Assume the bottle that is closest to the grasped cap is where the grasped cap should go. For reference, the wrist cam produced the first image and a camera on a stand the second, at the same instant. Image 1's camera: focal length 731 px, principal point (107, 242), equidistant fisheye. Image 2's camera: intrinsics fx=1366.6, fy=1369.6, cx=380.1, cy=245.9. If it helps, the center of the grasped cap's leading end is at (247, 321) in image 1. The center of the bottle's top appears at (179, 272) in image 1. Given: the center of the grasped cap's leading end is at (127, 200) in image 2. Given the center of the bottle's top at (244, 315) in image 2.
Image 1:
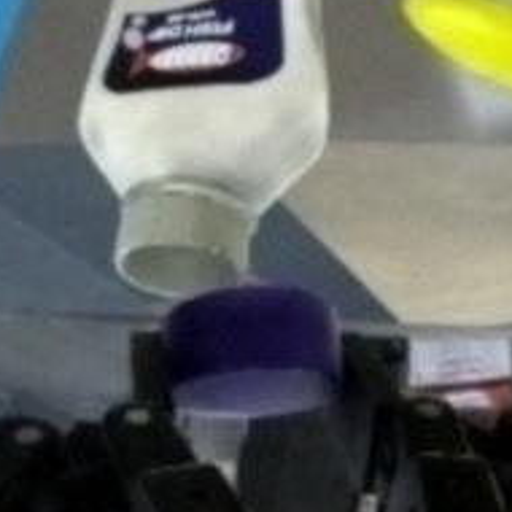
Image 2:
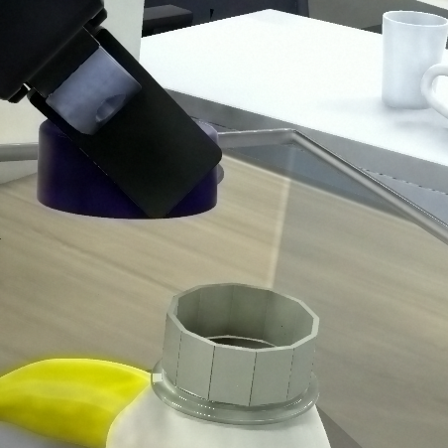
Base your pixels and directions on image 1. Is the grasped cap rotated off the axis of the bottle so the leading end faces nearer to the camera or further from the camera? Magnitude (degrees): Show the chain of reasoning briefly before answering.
Leading end at (247, 321)
10 mm back along its center line: (250, 363)
If it were straight, that would be at (243, 363)
The difference has a component of 0.1 px nearer to the camera
At about 1.44 px/mm, that's 0.1 / 1.44 = 0.1 mm
Its rear end leans asin(0.1 / 10) = 1° that way, so its leading end points further from the camera
=> 1° further
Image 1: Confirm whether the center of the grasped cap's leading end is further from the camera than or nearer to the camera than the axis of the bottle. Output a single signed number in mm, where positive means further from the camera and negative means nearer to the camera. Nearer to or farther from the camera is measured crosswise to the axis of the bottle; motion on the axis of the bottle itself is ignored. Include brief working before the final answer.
Image 1: leading end at (247, 321), bottle at (179, 272)
Image 2: leading end at (127, 200), bottle at (244, 315)
Let g be the gap along the axis, d the offset away from image 1's camera, and s the offset to the right in image 1
s ≈ 18.3 mm
In image 1 it looks 8.9 mm out along the axis: 0.91 g + 0.42 d - 0.02 s = 8.9
In image 2 it looks -30.4 mm across the axis (right is positive): 0.94 d - 0.35 s = -30.4
Solving: g = 22.0 mm, d = -25.5 mm
=> -25.5
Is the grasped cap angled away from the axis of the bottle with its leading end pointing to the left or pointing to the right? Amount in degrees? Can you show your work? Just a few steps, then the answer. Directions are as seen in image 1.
Leading end at (247, 321)
10 mm back along its center line: (250, 363)
If it were straight, that would be at (243, 363)
The difference has a component of 7.1 px to the right
At about 4.46 px/mm, that's 7.1 / 4.46 = 1.6 mm
Its rear end leans asin(1.6 / 10) = 9° that way, so its leading end points to the left
=> 9° left
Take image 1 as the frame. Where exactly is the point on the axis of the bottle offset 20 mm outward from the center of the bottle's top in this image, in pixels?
(169, 341)
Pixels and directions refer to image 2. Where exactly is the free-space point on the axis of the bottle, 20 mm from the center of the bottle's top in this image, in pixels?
(254, 237)
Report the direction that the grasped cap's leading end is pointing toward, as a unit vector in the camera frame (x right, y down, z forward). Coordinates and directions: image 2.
[-0.08, 0.97, 0.24]
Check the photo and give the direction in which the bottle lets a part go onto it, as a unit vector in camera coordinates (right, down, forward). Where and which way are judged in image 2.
[-0.15, 0.91, 0.38]
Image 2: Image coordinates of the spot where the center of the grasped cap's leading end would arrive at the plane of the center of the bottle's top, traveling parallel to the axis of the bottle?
(120, 285)
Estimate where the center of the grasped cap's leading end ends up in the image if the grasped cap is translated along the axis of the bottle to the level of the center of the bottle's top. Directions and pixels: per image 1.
(255, 236)
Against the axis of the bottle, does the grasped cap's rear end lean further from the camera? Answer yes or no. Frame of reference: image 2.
yes
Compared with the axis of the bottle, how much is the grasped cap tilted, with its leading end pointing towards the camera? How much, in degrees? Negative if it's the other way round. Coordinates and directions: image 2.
+9
